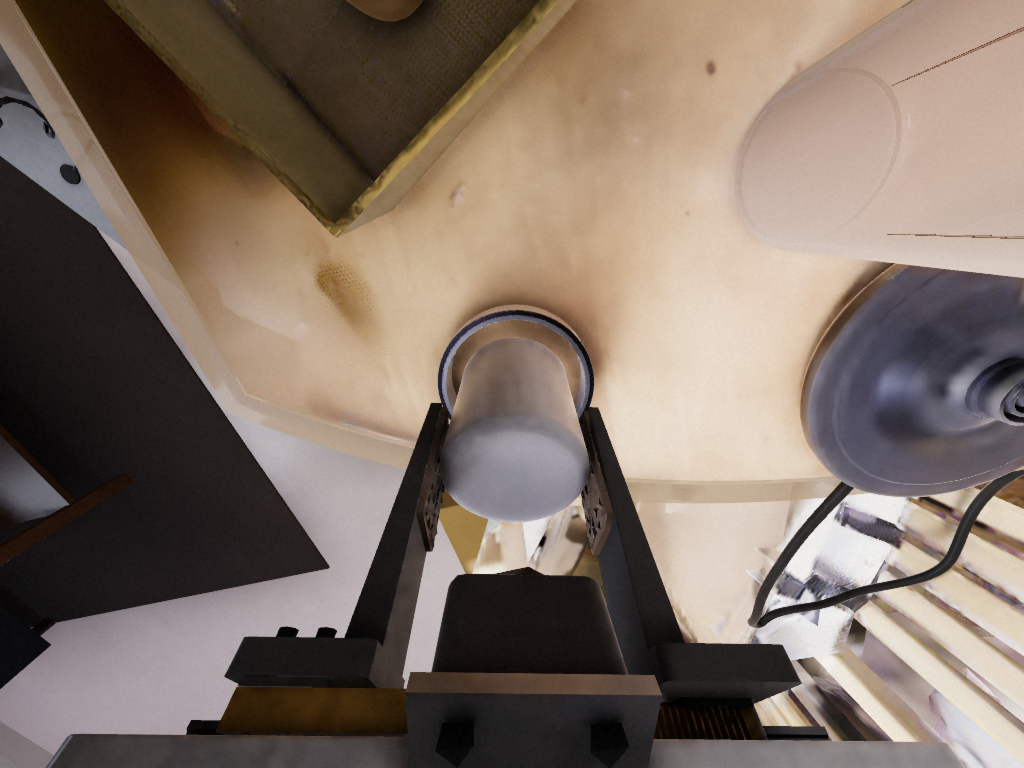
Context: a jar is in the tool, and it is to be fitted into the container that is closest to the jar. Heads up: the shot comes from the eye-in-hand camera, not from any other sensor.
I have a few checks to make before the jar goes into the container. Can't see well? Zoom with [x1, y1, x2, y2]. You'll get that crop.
[360, 200, 710, 550]
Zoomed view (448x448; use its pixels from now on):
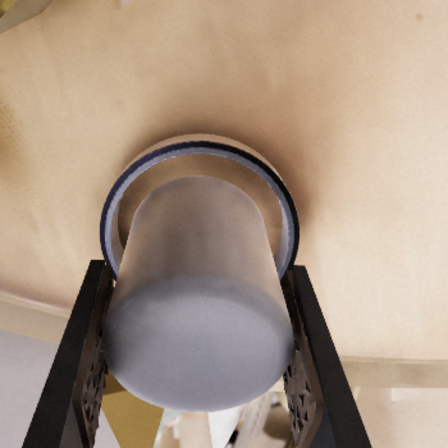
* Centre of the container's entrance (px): (198, 241)
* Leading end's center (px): (197, 234)
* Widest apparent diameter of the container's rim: 177 px
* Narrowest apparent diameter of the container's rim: 162 px
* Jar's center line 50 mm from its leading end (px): (197, 331)
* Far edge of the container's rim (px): (195, 316)
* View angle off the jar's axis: 33°
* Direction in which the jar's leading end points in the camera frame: [0.01, -0.55, 0.84]
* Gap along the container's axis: 7.3 mm
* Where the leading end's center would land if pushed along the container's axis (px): (198, 227)
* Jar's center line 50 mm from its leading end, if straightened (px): (194, 306)
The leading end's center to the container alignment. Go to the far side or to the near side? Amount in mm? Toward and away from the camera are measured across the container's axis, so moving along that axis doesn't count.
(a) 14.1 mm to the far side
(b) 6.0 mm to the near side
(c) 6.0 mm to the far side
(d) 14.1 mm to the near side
c
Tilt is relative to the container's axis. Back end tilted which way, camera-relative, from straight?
Away from the camera.
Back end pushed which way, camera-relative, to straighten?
Toward the camera.
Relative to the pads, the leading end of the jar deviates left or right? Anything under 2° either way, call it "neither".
neither
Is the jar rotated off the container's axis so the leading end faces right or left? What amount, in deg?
Left, 1°
